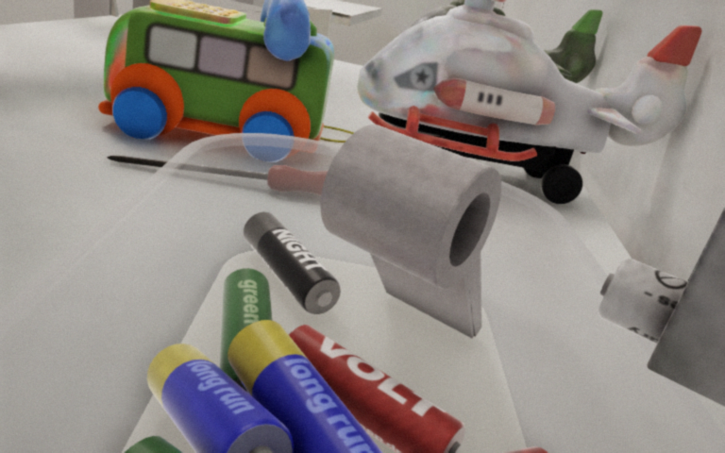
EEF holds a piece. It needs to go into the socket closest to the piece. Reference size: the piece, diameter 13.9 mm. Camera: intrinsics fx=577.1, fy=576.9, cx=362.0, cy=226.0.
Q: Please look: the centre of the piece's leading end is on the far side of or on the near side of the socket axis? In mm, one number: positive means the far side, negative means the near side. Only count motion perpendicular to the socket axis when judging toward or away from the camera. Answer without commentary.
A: -5.9
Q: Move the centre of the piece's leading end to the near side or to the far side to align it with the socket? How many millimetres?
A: 5.9 mm to the far side
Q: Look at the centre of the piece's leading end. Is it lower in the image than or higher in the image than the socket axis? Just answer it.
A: higher
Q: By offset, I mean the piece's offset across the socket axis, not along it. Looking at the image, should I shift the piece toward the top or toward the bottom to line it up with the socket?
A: Shift it toward the bottom of the image.
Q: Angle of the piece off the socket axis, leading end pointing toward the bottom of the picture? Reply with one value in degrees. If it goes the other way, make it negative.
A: -1
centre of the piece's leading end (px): (605, 283)
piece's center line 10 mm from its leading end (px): (654, 305)
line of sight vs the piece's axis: 85°
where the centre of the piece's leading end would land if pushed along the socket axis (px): (464, 223)
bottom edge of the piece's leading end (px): (592, 310)
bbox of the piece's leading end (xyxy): [591, 256, 618, 310]
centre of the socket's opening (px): (470, 230)
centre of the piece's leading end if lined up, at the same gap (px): (605, 289)
